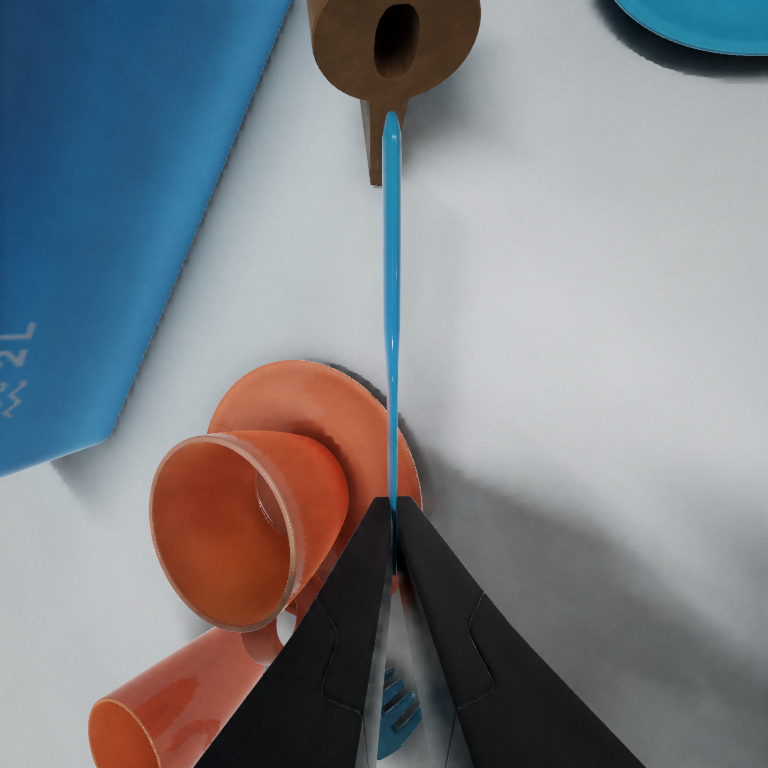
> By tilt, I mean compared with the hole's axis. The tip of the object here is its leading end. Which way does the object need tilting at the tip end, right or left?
Left

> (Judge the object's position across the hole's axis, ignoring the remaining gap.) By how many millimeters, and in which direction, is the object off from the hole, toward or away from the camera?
4.1 mm away from the camera

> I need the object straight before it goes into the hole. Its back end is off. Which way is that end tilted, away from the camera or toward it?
Away from the camera.

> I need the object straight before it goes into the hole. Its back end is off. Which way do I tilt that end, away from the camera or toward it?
Toward the camera.

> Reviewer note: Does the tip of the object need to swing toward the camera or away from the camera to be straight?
The tip needs to swing 9° away from the camera.

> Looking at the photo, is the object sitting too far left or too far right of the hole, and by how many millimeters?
Too far left, 2.6 mm

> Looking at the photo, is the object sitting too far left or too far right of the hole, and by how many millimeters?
Too far left, 2.6 mm
